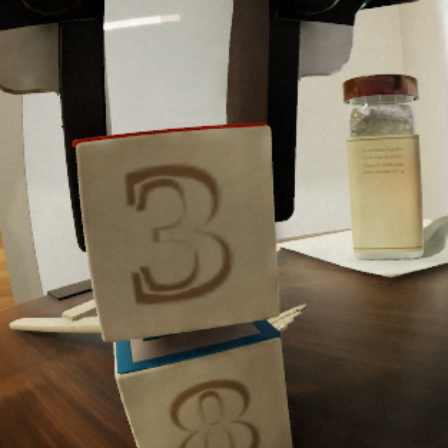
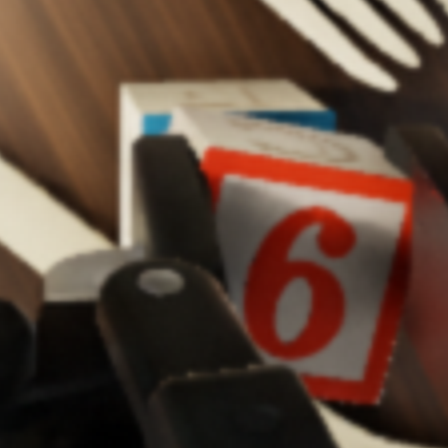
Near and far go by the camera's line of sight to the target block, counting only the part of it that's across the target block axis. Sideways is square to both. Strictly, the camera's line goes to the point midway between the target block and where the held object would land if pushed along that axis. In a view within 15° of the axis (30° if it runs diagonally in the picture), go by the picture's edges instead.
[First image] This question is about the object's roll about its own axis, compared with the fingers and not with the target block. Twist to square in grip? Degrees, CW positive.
-12°
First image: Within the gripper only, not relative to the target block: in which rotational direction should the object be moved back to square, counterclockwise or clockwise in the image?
Counterclockwise
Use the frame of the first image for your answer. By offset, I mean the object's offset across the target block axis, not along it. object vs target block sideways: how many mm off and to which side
2 mm, right
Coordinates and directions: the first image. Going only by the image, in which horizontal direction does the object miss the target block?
Rightward
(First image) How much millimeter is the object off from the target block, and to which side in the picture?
2 mm to the right
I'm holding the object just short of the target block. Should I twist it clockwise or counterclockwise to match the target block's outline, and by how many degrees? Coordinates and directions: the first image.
Counterclockwise, 11 degrees.
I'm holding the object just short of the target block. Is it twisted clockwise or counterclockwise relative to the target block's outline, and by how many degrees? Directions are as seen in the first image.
Clockwise, 11 degrees.
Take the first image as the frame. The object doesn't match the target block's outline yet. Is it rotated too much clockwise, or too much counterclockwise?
It's rotated too much clockwise.
